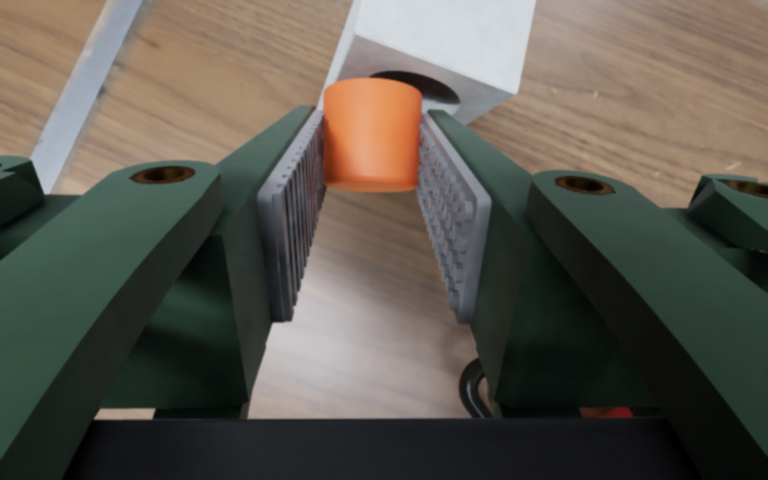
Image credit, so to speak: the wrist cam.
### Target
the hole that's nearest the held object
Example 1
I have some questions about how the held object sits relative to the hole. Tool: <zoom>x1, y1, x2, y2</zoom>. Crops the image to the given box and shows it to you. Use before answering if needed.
<zoom>260, 0, 590, 330</zoom>
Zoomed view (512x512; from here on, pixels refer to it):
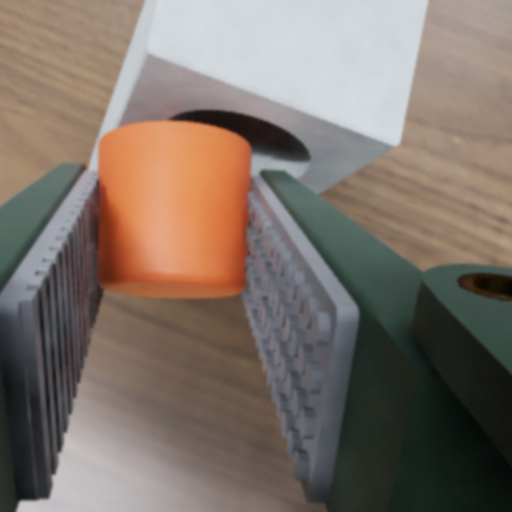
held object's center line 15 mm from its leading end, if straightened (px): [157, 229]
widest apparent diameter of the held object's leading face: 152 px
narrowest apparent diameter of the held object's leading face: 53 px
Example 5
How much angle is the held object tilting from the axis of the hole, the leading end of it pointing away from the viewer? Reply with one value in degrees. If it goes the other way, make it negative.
-5
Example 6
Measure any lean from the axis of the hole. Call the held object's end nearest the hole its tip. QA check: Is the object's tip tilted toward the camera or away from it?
The tip is tilted 5° toward the camera.
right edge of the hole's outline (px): [308, 169]
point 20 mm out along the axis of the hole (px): [211, 255]
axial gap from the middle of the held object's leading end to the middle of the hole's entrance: 3 mm
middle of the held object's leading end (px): [175, 149]
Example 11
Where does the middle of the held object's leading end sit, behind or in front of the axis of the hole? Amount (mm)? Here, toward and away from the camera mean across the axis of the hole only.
1 mm in front
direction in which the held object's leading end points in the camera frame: [0.03, -1.00, -0.01]
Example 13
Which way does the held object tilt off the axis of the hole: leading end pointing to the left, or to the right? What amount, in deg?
11° left
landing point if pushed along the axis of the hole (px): [178, 134]
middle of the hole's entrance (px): [234, 151]
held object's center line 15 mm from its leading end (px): [173, 233]
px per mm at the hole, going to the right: 5.5
